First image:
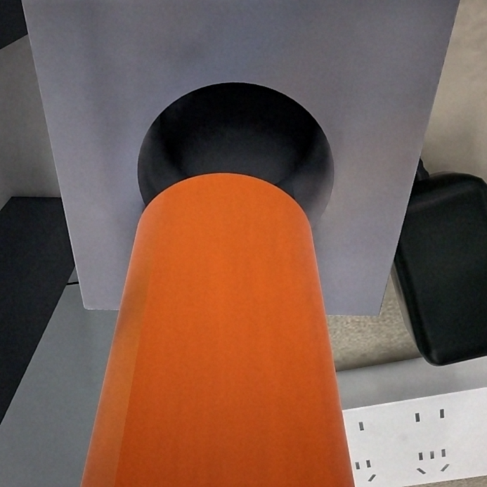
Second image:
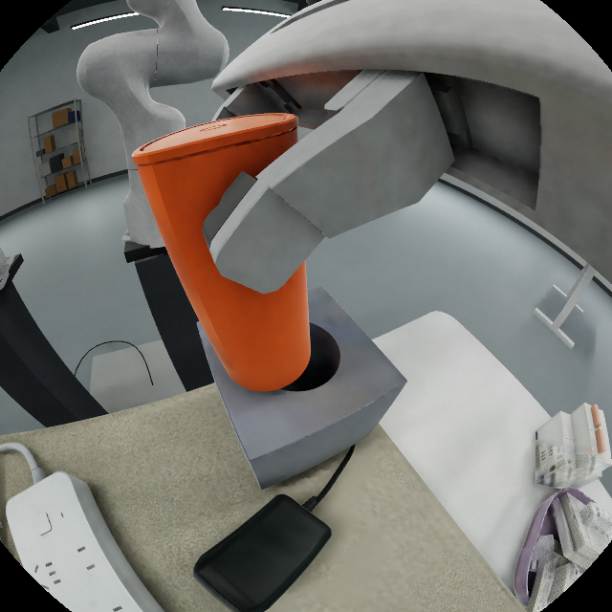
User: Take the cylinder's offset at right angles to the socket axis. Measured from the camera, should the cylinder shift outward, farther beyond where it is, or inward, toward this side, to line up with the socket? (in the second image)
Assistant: Outward
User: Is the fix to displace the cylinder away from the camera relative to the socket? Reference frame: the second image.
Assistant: Yes
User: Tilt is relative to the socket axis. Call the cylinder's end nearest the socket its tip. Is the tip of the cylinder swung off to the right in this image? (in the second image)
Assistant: Yes.
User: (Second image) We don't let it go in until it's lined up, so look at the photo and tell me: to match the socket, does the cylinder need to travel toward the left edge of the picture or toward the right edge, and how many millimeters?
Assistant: Toward the right edge, 15 mm
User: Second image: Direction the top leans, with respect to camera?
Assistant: Toward the camera.
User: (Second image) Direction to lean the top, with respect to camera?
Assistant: Away from the camera.
